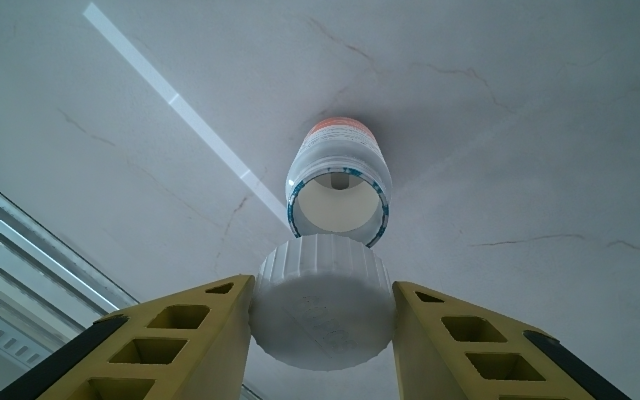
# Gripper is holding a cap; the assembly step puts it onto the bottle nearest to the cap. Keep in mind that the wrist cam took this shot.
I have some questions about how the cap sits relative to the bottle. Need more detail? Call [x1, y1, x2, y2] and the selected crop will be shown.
[180, 100, 470, 390]
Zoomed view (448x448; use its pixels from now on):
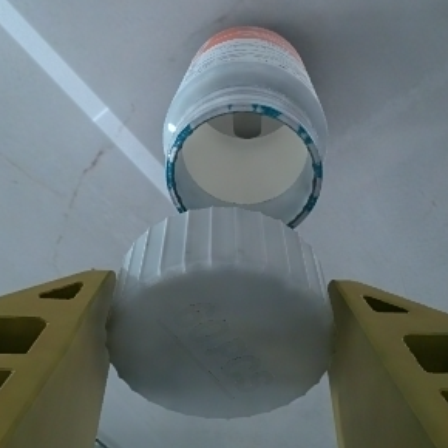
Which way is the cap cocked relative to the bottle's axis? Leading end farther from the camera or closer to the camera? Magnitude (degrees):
4.7° closer
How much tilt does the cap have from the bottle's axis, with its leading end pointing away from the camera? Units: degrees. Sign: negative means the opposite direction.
-4.7
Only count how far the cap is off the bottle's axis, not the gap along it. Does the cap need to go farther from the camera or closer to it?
Closer to the camera, by 16 mm.
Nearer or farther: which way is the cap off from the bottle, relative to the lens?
Farther
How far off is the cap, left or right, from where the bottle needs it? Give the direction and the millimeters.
3 mm left
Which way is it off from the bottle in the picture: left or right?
Left
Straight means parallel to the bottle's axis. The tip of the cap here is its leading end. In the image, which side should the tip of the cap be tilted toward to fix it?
Right
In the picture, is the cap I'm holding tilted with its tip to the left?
Yes
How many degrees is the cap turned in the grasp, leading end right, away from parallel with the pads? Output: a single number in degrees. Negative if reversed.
-0.5
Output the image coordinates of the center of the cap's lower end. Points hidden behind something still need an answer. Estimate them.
(220, 289)
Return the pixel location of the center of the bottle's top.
(243, 179)
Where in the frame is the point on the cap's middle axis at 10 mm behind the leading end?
(220, 328)
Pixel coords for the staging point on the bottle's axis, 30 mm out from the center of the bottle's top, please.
(240, 260)
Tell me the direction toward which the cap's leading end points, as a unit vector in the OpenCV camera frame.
[0.01, -0.49, 0.87]
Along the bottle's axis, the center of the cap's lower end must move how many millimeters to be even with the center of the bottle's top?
18 mm
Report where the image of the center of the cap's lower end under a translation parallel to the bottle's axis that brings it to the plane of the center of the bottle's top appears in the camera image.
(225, 239)
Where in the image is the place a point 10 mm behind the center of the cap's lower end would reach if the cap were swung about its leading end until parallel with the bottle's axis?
(217, 324)
